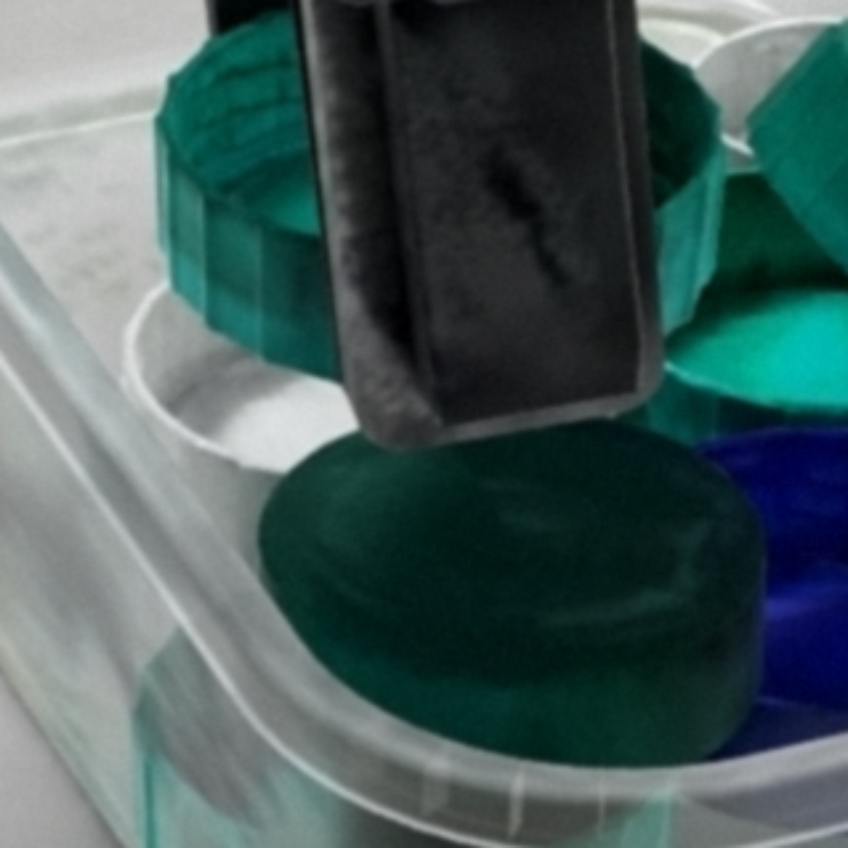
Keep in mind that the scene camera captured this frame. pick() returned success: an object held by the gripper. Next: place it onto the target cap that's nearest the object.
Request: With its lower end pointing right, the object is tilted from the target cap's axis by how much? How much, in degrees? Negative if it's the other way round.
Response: -0.2

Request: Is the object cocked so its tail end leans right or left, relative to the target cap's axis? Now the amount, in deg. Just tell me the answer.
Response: 0.2° right

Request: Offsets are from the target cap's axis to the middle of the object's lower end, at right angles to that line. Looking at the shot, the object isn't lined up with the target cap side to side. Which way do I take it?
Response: Right

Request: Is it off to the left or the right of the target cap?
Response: left

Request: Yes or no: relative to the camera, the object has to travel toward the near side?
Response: No

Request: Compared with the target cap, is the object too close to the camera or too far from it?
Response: Too close

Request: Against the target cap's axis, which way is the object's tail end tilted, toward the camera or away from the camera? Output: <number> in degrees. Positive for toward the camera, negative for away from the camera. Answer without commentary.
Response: -0.7
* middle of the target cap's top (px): [512, 535]
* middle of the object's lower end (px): [436, 265]
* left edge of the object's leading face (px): [158, 253]
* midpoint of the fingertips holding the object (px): [447, 252]
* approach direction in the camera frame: [-0.04, 0.88, 0.48]
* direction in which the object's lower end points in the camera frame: [-0.05, 0.88, 0.47]
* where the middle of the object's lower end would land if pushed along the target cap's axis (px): [427, 536]
